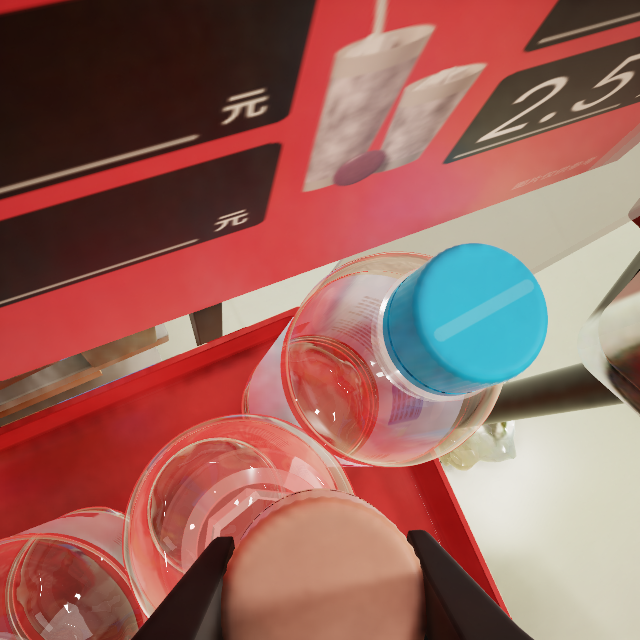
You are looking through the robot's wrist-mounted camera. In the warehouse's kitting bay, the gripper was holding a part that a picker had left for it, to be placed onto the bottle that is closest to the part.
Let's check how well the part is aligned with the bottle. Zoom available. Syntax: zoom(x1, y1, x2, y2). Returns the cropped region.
zoom(130, 310, 460, 640)
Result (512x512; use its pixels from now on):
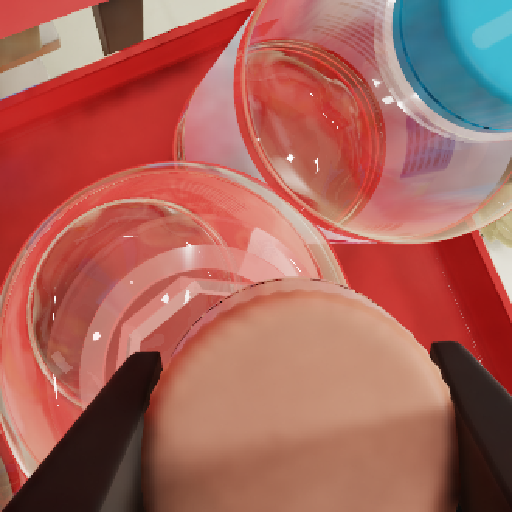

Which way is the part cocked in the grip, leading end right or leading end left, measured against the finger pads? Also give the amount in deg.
1 degree left

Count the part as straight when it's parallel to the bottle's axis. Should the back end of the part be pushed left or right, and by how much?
Right, 10°

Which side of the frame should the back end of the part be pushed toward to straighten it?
Right

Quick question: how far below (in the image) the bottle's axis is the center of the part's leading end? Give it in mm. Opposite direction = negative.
3

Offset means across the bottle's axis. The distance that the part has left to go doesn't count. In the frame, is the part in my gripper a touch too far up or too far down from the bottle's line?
down

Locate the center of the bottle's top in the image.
(224, 388)

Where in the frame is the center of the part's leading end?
(295, 419)

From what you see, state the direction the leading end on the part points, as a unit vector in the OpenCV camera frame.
[-0.03, 0.20, 0.98]

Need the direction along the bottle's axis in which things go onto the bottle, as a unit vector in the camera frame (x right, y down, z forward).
[-0.20, 0.22, 0.96]

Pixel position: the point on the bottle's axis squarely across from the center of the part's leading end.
(232, 396)

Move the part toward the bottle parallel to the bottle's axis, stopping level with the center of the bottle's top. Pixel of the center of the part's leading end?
(284, 410)

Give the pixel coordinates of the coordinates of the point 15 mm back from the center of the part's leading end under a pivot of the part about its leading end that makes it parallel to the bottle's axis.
(328, 444)

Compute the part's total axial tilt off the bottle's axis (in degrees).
10
